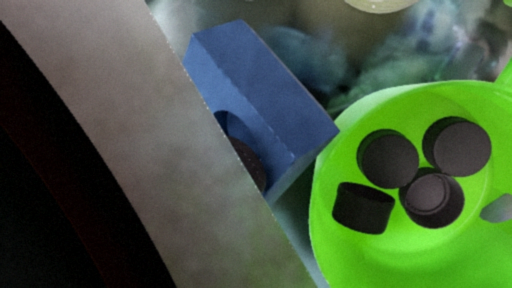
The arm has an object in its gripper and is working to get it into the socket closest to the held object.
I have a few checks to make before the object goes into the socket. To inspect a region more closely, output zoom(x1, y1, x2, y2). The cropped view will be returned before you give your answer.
zoom(170, 90, 340, 260)
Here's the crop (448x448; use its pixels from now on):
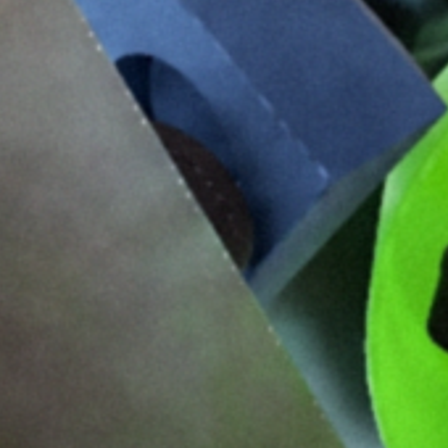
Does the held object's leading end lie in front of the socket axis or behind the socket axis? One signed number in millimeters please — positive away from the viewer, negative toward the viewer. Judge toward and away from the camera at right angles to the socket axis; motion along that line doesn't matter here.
-1
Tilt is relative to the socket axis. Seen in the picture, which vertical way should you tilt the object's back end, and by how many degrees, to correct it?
Up, 10.9°
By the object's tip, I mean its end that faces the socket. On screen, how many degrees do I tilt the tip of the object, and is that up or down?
10.9°, down
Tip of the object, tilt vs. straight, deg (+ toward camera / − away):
-9.7°
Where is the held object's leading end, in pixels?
(165, 205)
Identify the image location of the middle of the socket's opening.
(165, 148)
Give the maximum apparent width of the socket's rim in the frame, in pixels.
203 px
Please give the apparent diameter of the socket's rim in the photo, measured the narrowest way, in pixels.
113 px
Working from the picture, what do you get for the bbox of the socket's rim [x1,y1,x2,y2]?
[99, 53, 238, 240]
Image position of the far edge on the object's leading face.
(110, 238)
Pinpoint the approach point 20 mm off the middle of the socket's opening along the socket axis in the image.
(73, 198)
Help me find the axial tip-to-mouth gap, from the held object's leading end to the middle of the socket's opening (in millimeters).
6 mm
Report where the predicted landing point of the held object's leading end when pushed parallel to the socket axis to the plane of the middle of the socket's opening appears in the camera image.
(192, 189)
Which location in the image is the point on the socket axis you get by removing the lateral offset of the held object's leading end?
(137, 164)
